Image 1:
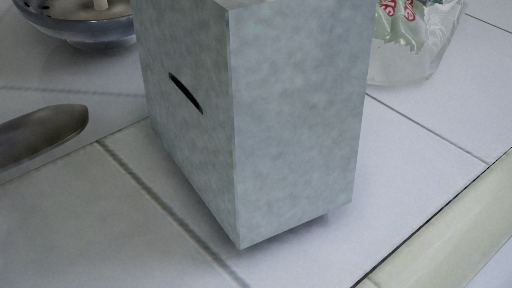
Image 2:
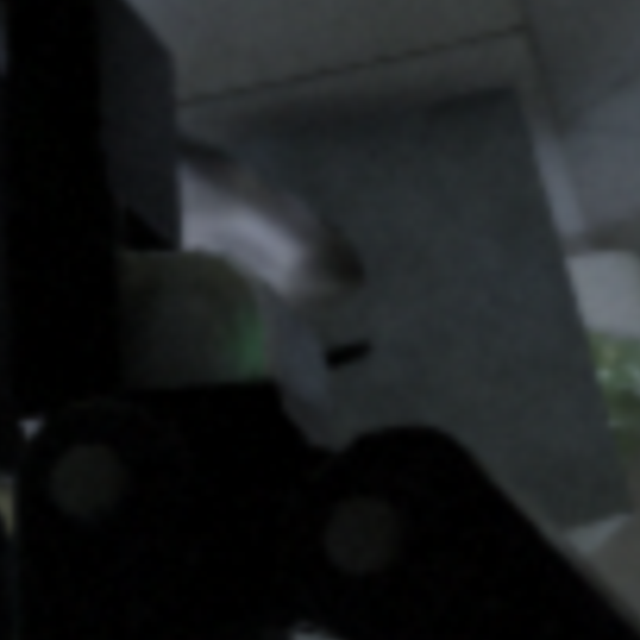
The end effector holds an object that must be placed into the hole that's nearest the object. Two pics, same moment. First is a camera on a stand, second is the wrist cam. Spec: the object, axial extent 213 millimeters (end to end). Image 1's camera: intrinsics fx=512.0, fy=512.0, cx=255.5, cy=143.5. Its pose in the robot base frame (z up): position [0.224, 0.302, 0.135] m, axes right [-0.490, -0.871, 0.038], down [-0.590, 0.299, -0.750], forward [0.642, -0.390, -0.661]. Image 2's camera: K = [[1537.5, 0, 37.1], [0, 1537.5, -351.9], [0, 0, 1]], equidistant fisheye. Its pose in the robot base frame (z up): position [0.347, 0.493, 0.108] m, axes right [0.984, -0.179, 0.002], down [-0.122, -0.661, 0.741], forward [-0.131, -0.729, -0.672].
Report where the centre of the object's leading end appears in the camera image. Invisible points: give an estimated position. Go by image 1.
(86, 107)
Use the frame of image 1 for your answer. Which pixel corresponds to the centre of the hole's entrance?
(184, 90)
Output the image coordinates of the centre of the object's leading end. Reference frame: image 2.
(316, 313)
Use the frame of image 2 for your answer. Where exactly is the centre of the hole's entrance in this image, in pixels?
(289, 368)
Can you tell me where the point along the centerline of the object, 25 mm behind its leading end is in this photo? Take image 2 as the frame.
(260, 261)
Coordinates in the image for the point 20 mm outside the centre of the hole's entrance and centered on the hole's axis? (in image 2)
(284, 334)
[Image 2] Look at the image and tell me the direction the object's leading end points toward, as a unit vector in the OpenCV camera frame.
[0.42, 0.61, 0.67]
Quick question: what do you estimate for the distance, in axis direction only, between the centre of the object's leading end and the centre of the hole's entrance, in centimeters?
2.85 cm
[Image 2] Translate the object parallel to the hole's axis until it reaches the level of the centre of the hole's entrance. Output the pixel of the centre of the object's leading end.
(319, 364)
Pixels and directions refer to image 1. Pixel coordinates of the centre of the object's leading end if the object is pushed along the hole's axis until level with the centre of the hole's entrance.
(178, 82)
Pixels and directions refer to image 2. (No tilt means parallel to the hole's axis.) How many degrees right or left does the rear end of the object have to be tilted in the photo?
15° right.
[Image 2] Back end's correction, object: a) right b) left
a
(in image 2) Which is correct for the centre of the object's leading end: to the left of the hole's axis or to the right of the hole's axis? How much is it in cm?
right, 0.47 cm
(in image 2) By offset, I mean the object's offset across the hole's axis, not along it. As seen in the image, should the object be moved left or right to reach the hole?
Left
